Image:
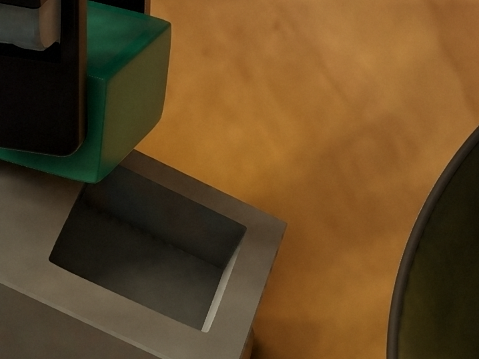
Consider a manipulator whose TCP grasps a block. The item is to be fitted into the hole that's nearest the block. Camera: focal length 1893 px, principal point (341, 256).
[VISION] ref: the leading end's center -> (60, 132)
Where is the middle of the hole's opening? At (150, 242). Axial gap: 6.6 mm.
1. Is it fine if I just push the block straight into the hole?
Not yet. Swing the block's rear end 18° to the right and 7° toward the viewer, pivoting on its leading end. Twist it 11° anticlockwise, as seen from its rear end. Shift the block 27 mm to the right and 13 mm toward the viewer. Then guide it straight in.
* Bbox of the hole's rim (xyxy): [44, 154, 248, 336]
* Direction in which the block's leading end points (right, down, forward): [-0.13, 0.84, 0.52]
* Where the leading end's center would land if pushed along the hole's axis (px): (50, 154)
